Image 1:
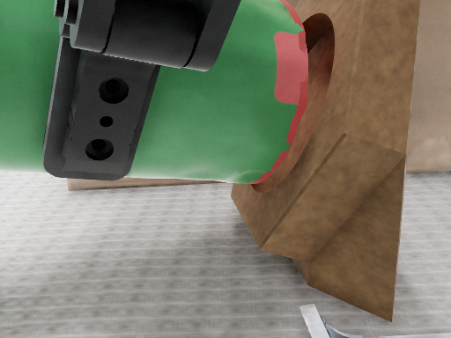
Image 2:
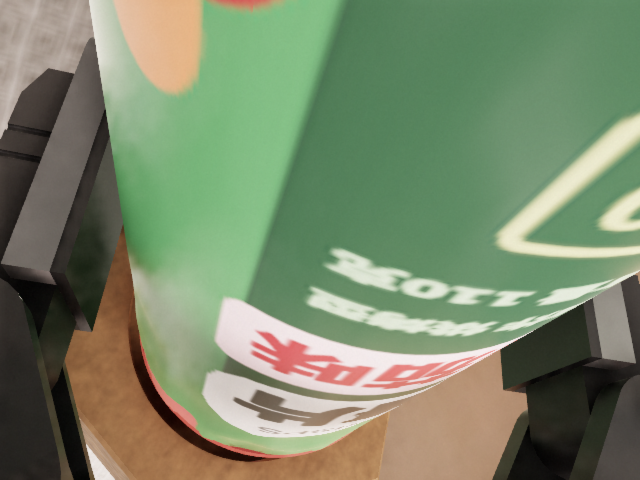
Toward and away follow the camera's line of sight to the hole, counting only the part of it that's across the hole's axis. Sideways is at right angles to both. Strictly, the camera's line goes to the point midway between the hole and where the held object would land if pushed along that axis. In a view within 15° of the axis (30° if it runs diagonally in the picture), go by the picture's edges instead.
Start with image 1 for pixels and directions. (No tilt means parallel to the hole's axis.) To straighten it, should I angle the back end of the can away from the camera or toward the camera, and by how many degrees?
Away from the camera, 13.7 degrees
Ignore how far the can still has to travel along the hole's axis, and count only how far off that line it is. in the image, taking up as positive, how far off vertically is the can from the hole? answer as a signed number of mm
+0.6 mm
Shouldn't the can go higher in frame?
No
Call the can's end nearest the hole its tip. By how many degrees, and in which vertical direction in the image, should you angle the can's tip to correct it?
9.4° down
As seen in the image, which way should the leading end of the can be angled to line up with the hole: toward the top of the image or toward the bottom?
bottom
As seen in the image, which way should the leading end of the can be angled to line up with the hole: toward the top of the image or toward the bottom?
bottom
